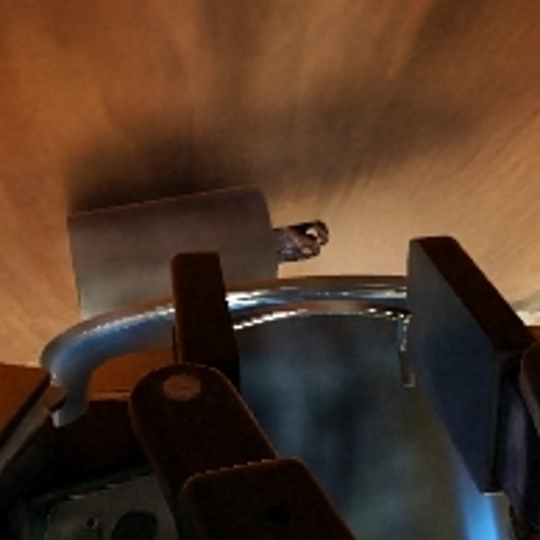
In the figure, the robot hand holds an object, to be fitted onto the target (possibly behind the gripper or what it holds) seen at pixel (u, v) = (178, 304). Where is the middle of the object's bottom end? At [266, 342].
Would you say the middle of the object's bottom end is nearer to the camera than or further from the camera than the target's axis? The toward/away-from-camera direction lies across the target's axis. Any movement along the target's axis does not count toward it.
Nearer
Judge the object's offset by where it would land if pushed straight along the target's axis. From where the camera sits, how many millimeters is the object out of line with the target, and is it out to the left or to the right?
18.2 mm, to the right
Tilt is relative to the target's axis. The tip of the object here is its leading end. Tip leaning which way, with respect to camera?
Away from the camera.
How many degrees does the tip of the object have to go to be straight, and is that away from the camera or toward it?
6°, toward the camera
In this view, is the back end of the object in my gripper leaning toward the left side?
Yes
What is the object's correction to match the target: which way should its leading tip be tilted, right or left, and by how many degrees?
Left, 5 degrees
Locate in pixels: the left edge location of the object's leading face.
[39, 365]
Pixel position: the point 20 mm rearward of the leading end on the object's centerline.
[277, 436]
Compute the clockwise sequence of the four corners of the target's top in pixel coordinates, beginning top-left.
[78, 310], [281, 275], [266, 299], [84, 331]
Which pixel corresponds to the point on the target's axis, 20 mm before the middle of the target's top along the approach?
[193, 386]
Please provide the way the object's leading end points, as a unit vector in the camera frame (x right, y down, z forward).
[-0.08, -0.93, 0.37]
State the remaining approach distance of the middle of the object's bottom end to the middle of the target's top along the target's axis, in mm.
16.6 mm
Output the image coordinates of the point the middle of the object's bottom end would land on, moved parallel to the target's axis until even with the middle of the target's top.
[251, 267]
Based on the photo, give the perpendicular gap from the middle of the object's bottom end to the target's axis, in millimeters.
34.1 mm
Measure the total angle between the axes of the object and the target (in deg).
8 degrees
